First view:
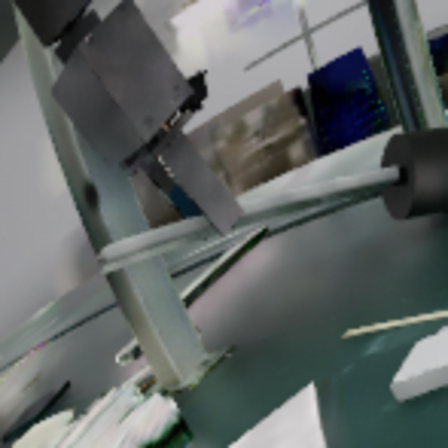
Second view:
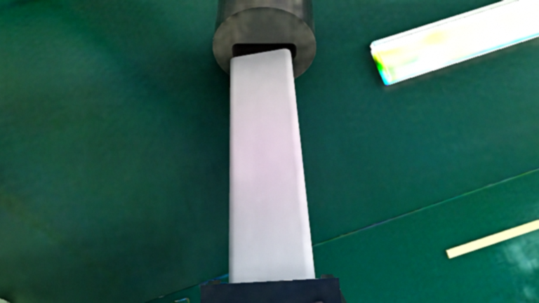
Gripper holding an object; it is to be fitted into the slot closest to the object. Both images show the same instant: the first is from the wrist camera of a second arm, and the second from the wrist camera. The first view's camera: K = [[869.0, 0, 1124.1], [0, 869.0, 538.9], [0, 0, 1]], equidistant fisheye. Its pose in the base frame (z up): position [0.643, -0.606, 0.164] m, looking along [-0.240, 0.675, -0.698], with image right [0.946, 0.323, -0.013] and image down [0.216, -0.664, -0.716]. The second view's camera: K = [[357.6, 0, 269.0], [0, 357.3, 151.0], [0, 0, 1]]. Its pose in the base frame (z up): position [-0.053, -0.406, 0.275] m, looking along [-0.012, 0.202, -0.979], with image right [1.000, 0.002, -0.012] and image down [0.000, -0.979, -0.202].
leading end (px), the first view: [387, 178]
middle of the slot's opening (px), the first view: [396, 177]
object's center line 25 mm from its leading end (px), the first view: [361, 184]
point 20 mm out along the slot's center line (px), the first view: [375, 181]
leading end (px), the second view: [260, 59]
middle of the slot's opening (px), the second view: [264, 51]
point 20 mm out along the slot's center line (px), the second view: [264, 73]
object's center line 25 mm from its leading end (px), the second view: [262, 88]
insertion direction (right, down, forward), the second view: [0.01, -0.86, 0.51]
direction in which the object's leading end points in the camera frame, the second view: [-0.05, -0.87, 0.49]
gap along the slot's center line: 7.5 mm
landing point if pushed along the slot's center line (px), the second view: [260, 51]
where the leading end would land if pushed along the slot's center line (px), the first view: [395, 177]
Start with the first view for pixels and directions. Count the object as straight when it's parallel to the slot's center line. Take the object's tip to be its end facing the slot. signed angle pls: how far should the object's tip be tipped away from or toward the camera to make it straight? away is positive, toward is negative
-3°
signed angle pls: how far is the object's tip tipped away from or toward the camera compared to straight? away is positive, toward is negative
+3°
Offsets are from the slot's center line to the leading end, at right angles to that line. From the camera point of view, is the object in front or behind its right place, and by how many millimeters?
Behind, 2.4 mm
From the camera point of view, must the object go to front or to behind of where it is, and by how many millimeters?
To front, 2.4 mm
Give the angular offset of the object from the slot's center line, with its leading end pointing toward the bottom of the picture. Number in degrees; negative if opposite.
-1
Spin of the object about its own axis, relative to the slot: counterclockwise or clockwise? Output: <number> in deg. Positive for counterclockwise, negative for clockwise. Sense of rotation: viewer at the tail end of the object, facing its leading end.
10
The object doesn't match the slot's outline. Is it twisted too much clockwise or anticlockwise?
anticlockwise
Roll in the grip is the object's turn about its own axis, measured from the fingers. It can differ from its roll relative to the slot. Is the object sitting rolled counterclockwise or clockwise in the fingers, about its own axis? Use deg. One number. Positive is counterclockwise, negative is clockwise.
10
